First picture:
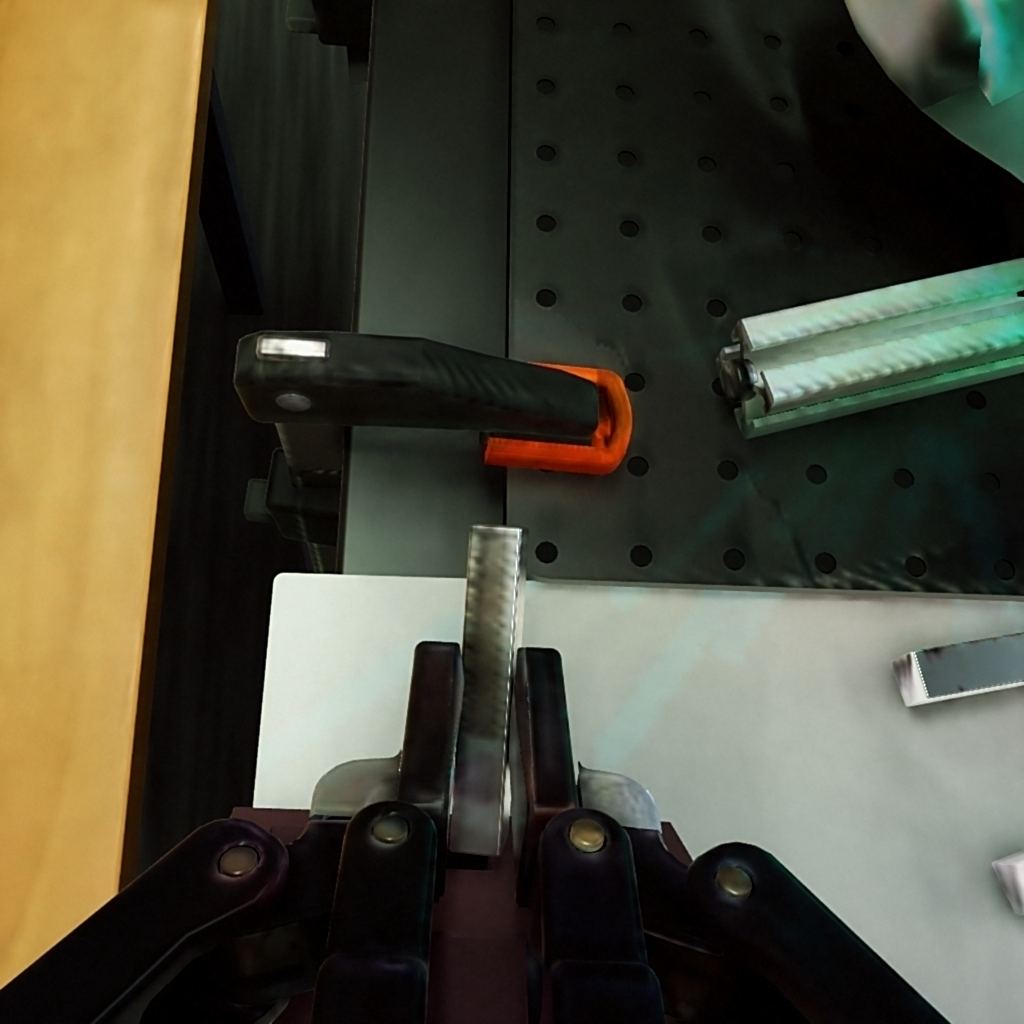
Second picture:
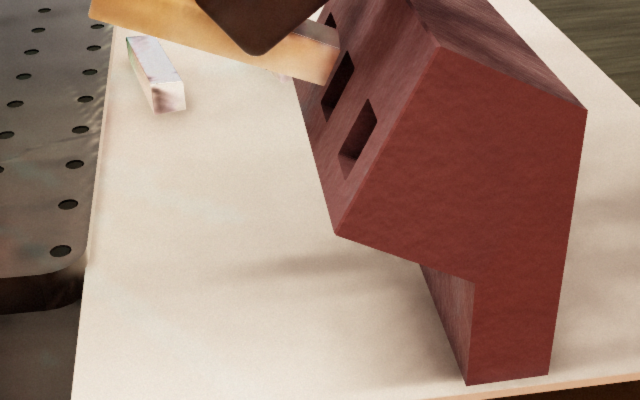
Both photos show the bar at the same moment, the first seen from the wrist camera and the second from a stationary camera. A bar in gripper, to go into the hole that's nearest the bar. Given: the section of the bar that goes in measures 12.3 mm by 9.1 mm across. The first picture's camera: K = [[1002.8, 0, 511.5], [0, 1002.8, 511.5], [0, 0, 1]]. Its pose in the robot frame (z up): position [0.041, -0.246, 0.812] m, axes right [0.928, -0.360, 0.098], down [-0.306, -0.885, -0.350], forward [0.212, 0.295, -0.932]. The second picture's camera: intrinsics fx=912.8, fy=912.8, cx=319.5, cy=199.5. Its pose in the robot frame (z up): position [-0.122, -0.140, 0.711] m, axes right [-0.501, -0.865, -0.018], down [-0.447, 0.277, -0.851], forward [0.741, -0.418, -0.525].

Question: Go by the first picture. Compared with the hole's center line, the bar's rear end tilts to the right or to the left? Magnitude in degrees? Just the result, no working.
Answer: 0°
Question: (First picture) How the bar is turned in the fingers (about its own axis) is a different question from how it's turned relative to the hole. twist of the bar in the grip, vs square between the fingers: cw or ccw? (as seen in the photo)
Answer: cw
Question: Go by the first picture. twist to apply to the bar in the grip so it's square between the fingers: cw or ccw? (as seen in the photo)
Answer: ccw
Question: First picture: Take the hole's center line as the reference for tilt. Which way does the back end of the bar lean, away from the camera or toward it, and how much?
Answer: Away from the camera, 5 degrees.
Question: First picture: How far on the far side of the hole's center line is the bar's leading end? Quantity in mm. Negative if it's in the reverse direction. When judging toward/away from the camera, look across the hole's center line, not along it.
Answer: -4.7
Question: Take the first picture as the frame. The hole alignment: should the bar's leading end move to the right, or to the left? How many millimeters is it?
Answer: left, 3.5 mm
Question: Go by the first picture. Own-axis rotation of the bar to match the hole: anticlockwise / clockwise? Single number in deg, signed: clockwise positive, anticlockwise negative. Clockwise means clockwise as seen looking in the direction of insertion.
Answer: -13
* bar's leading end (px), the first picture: (479, 845)
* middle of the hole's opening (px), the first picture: (459, 850)
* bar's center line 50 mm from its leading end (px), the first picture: (498, 566)
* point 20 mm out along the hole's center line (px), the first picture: (466, 744)
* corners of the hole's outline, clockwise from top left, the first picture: (425, 830), (489, 833), (495, 870), (426, 868)
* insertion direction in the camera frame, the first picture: [-0.08, 0.99, 0.11]
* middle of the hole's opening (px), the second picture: (337, 86)
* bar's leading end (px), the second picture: (332, 58)
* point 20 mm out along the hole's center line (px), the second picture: (261, 55)
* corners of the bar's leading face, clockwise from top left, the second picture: (340, 29), (342, 49), (324, 87), (322, 66)
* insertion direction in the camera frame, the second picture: [0.89, 0.32, 0.32]
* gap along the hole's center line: 3.3 mm
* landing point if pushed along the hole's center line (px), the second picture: (344, 63)
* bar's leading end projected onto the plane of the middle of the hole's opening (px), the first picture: (477, 863)
